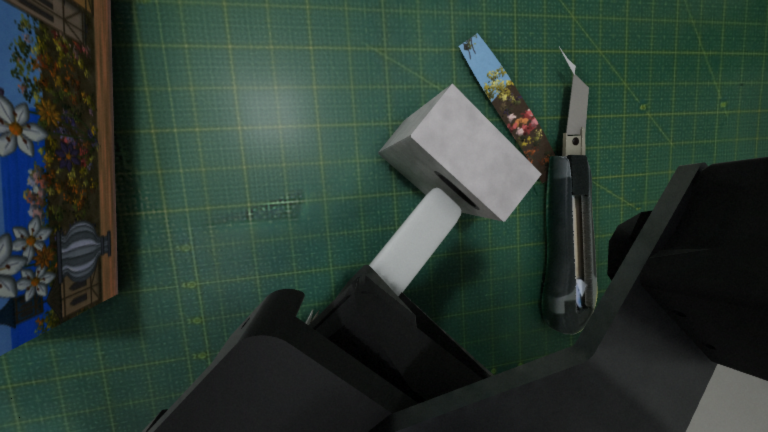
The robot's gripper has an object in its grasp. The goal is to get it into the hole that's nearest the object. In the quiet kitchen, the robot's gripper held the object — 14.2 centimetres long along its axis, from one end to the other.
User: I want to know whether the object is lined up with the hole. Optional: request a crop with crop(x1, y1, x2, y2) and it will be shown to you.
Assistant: crop(360, 150, 530, 320)
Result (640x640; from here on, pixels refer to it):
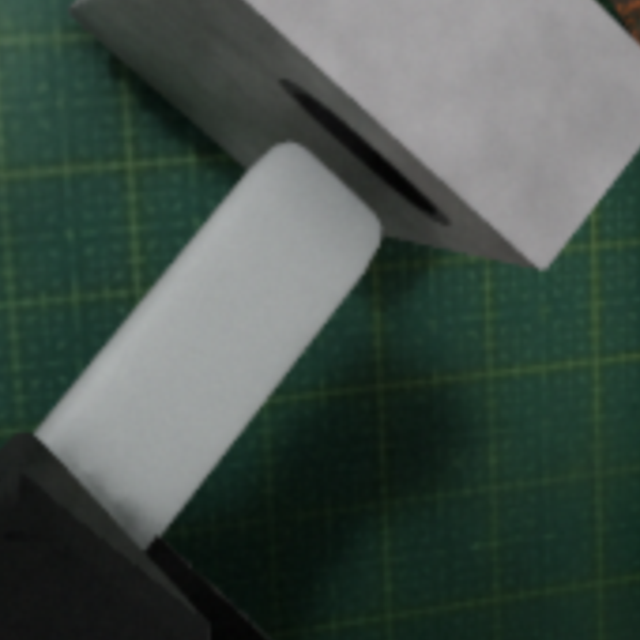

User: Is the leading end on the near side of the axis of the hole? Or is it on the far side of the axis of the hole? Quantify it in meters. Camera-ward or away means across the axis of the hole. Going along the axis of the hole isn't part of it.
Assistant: far side, 0.0076 m

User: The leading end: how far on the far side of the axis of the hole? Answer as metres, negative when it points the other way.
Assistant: 0.0076

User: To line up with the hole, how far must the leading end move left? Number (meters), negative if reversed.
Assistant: -0.0006

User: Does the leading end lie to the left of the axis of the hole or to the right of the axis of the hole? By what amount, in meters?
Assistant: left, 0.0006 m

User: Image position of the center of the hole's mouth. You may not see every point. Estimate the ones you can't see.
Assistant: (365, 153)

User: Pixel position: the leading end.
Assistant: (339, 180)

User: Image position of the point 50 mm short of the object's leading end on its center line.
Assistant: (126, 448)

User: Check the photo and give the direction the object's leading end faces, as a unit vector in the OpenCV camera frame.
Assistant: [0.63, -0.77, 0.12]

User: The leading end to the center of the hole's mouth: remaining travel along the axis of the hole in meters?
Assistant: 0.0035 m

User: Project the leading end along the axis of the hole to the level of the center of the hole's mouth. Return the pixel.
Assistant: (354, 161)

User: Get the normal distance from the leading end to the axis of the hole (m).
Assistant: 0.0076 m
